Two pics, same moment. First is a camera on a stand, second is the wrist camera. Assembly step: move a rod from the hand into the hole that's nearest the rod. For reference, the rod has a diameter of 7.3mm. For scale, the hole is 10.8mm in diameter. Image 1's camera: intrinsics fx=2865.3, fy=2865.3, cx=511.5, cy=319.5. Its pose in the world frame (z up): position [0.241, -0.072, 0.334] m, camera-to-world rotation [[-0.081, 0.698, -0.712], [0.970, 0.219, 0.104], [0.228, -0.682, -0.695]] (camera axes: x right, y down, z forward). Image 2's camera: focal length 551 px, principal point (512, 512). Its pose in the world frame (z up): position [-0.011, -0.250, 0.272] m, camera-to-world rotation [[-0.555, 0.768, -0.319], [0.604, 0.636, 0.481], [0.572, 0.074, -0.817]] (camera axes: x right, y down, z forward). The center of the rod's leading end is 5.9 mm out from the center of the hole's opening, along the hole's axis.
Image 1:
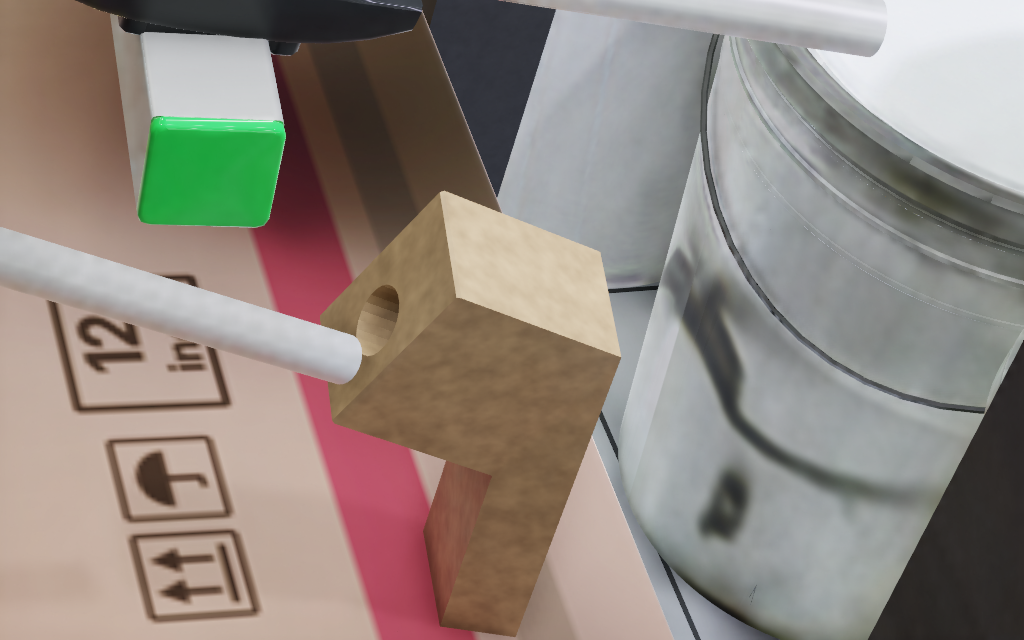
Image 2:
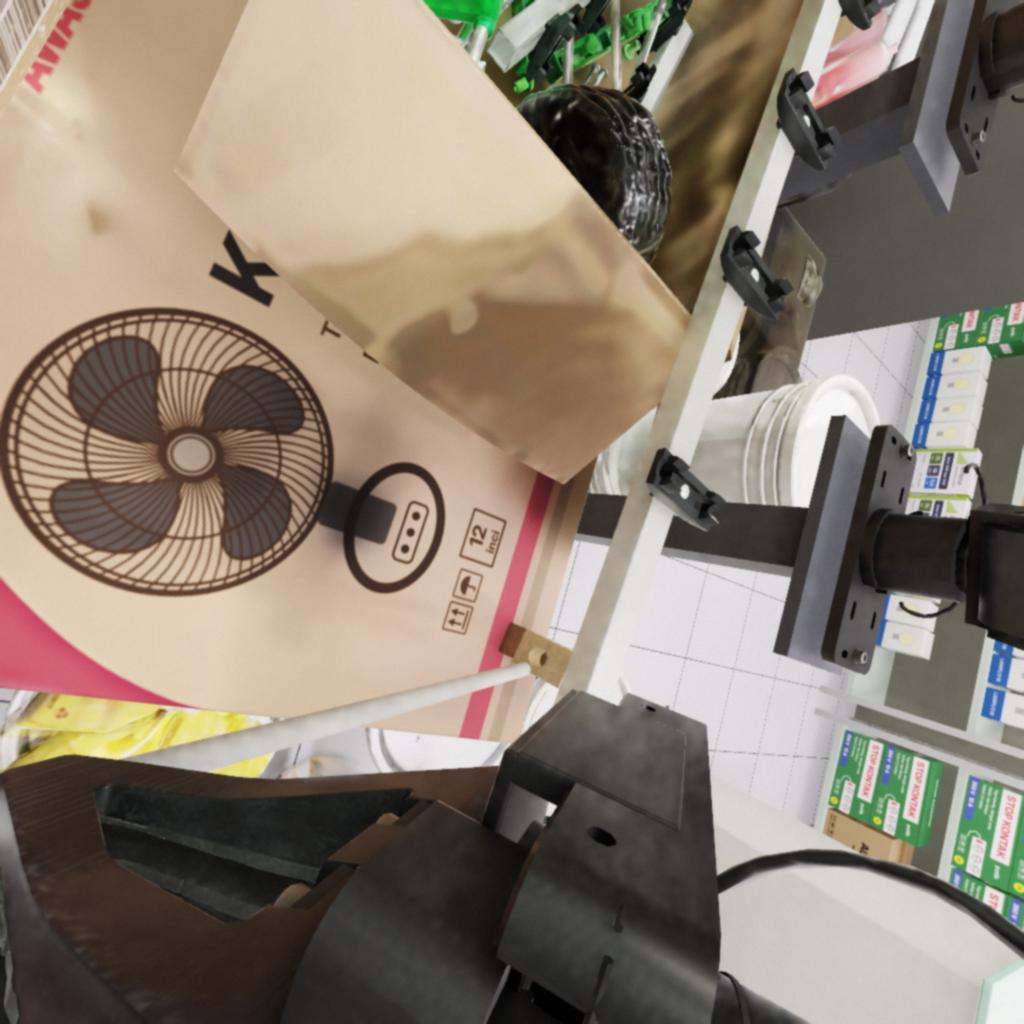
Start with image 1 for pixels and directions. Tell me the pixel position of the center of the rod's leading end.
(343, 359)
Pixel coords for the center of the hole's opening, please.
(377, 320)
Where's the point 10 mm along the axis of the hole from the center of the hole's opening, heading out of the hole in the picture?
(320, 299)
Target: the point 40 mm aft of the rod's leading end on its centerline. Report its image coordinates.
(128, 294)
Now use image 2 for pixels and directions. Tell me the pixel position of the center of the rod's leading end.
(524, 669)
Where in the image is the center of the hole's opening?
(537, 657)
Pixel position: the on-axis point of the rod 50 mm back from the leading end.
(480, 680)
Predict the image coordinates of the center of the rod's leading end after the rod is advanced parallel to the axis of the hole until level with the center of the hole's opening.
(528, 670)
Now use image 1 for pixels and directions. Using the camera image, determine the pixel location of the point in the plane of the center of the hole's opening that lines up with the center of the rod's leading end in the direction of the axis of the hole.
(377, 371)
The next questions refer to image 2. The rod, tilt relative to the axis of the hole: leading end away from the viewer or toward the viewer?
Away
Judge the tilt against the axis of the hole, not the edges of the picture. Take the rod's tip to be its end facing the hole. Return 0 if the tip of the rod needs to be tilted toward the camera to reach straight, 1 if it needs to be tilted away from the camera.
0
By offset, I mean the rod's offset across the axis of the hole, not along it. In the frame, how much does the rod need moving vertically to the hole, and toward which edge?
8.0 mm, toward the top edge
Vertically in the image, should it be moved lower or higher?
Higher
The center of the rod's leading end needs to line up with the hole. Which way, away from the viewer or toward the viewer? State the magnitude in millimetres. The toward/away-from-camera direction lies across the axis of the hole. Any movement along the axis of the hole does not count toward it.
Toward, 2.9 mm
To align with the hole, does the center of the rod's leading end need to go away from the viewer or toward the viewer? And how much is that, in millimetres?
Toward, 2.9 mm
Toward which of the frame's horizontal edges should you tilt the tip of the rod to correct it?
Toward the bottom edge
